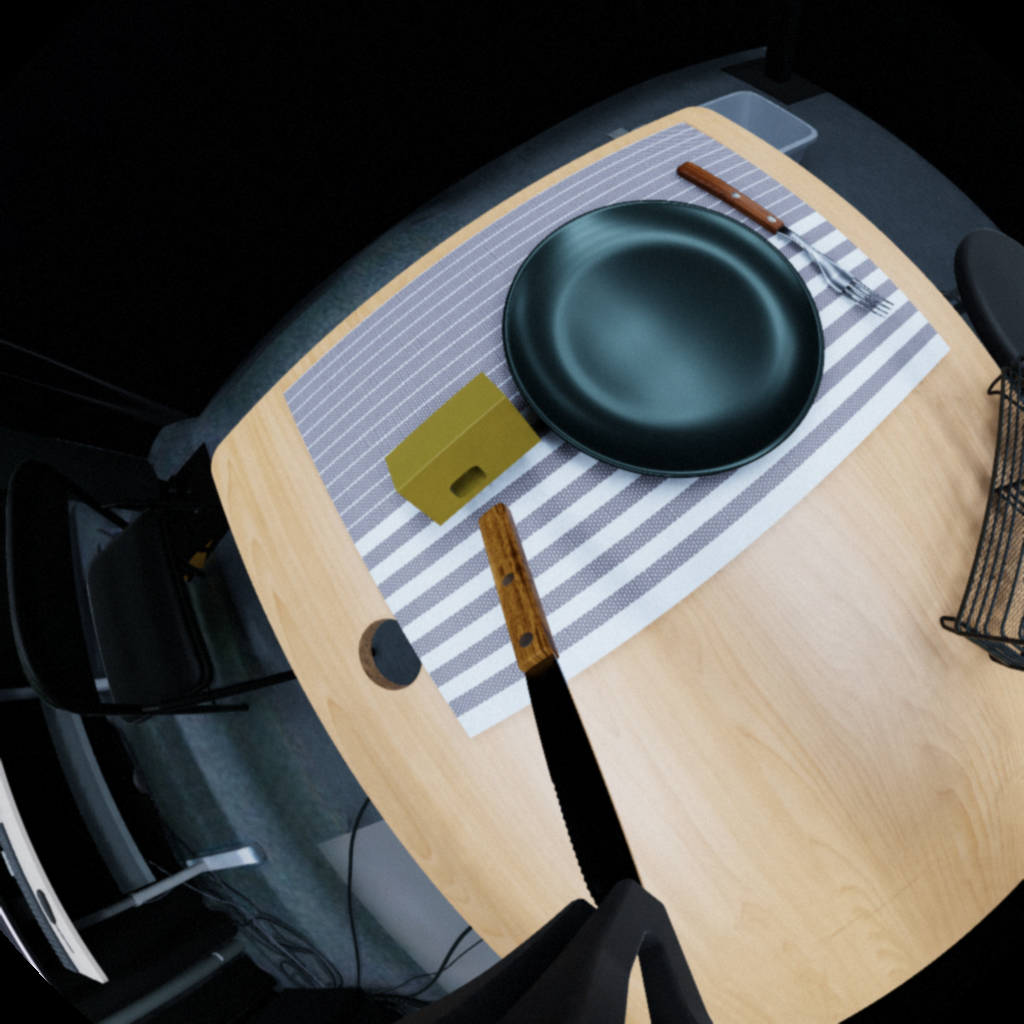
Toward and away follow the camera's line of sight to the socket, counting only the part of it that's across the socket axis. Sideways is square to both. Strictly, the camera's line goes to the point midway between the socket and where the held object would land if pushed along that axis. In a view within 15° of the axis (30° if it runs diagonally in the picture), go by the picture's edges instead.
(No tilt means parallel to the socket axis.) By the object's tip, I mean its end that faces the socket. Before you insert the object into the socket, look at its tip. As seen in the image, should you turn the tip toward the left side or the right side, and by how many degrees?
The left side, 7 degrees

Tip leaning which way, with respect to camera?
Away from the camera.

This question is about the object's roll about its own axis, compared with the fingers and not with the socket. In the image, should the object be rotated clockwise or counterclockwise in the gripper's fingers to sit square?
counterclockwise

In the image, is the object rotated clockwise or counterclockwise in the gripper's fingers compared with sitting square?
clockwise

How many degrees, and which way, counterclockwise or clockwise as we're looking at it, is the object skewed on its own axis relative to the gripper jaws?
7 degrees clockwise

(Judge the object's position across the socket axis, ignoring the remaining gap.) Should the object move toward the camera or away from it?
toward

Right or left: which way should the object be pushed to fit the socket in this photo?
It should be pushed to the left.

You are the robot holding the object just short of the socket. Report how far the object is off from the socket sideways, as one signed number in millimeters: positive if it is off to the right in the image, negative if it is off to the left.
+2.9 mm
